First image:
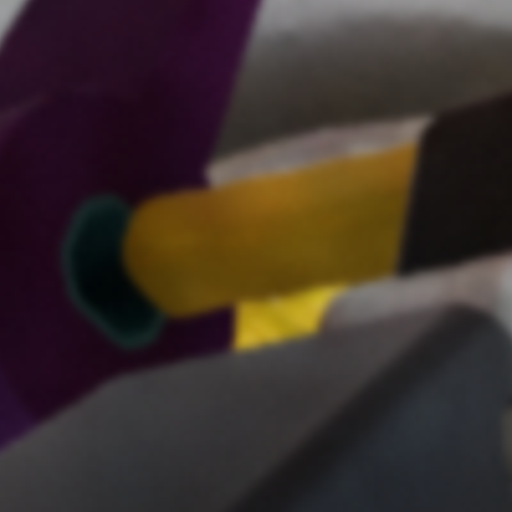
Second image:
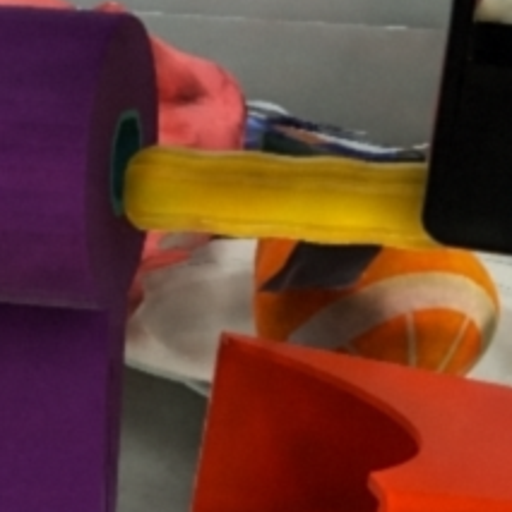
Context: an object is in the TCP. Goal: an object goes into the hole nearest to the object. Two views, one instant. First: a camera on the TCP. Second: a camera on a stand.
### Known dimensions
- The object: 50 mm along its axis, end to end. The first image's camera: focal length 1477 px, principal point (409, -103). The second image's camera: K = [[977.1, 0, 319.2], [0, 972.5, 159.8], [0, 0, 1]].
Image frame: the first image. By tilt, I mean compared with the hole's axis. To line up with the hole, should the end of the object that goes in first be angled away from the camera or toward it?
away
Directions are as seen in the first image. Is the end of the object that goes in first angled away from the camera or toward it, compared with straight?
toward
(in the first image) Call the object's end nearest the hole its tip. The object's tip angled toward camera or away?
toward
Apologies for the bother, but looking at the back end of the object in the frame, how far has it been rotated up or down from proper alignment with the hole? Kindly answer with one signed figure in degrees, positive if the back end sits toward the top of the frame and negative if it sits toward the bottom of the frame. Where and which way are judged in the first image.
-3°
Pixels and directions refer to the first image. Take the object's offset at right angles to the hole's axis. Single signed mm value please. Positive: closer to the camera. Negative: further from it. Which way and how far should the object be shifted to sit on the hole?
3.5
